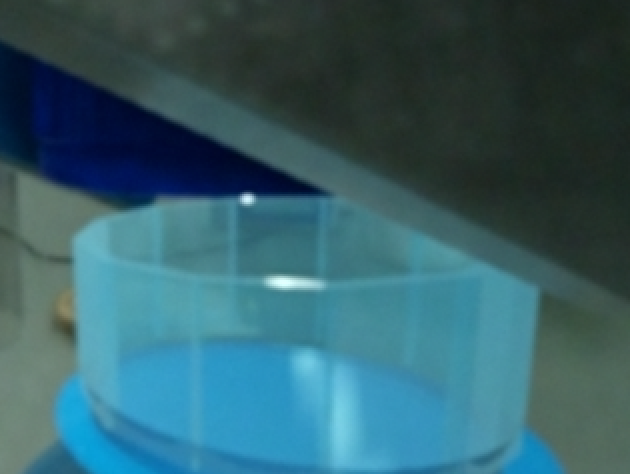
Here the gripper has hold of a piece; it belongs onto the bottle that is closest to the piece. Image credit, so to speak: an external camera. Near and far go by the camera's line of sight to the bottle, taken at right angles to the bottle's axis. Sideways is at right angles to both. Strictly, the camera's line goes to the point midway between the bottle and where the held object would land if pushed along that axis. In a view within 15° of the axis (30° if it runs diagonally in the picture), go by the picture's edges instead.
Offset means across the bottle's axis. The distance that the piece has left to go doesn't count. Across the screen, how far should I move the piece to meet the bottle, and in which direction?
1.6 mm to the right

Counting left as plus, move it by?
-1.6 mm

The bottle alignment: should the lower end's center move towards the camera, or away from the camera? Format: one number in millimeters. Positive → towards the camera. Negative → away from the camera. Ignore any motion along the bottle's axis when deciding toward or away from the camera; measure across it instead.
2.8

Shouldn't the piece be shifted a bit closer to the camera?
Yes

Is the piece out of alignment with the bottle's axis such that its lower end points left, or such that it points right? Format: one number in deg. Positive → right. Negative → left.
-1

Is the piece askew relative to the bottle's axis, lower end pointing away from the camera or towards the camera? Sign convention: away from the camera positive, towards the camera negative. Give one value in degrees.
-1
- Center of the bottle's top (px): [270, 231]
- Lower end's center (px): [252, 166]
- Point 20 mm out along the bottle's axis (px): [275, 15]
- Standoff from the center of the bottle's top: 6.0 mm
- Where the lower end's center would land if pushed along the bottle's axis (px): [251, 225]
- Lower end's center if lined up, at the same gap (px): [272, 169]
